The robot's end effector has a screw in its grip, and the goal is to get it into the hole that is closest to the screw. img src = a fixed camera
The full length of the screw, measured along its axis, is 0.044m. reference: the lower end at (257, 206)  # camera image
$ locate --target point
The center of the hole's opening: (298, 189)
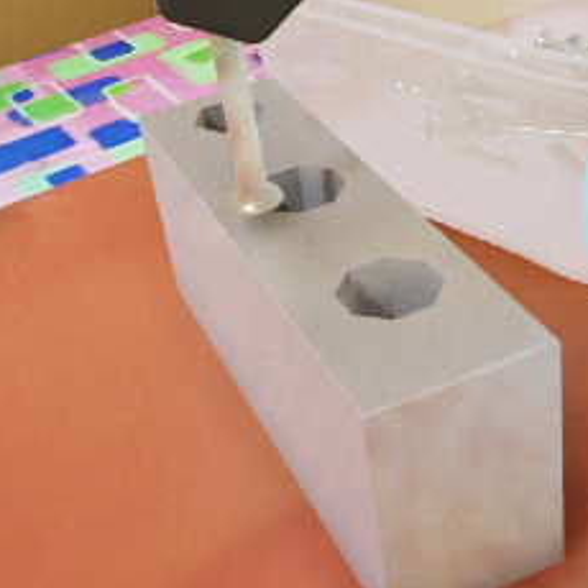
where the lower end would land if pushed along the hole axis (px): (259, 218)

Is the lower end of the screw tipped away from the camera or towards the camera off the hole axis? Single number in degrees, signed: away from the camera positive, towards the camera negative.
0

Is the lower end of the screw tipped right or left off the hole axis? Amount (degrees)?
0 degrees
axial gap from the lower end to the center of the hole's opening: 2.0 mm

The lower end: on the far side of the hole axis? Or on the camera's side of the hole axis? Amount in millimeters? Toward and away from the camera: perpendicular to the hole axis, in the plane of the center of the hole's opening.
camera's side, 6.7 mm

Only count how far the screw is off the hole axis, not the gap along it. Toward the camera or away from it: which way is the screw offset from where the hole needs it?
Toward
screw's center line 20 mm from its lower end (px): (232, 77)
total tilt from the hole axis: 1 degree
